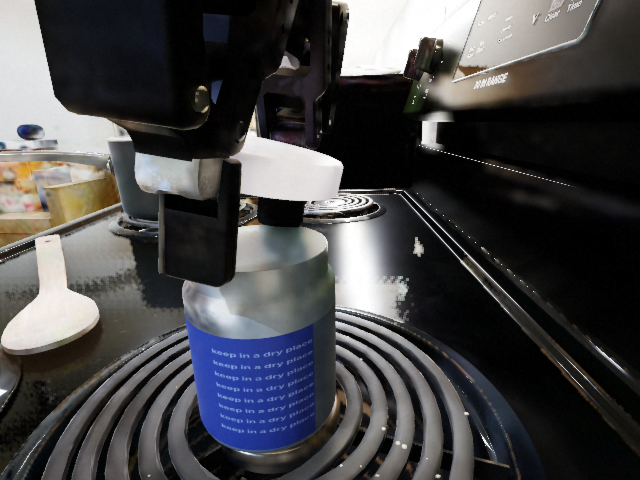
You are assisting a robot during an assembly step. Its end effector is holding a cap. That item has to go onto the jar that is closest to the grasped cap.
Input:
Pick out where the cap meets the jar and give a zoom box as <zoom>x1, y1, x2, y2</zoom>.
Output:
<zoom>40, 100, 350, 410</zoom>
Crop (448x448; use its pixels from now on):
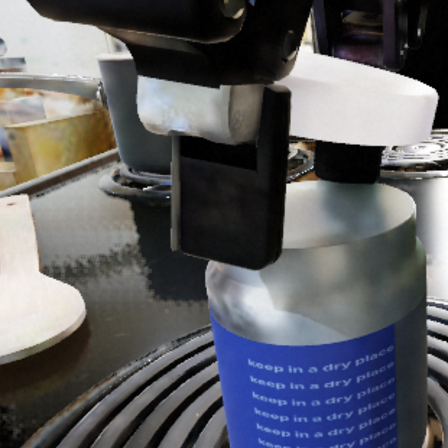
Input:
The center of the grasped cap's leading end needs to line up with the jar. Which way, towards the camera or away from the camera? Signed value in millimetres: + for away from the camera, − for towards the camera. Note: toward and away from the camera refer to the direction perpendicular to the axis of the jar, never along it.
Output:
7
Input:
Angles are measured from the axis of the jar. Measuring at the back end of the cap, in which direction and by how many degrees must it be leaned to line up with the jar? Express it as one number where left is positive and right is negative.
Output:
+14°
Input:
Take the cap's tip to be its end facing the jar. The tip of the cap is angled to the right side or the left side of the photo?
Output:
It is angled to the left side.
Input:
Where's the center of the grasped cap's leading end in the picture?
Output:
(305, 108)
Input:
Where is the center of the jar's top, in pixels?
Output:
(315, 206)
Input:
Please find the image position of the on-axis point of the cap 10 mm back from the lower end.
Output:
(311, 68)
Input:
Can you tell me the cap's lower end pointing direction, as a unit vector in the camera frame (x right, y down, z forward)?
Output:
[-0.21, 0.93, 0.31]
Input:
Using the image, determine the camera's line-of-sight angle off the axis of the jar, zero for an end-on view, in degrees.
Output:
72°
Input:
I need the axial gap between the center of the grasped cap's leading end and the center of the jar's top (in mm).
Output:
29 mm
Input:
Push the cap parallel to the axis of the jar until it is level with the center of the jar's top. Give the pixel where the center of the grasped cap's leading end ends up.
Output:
(315, 214)
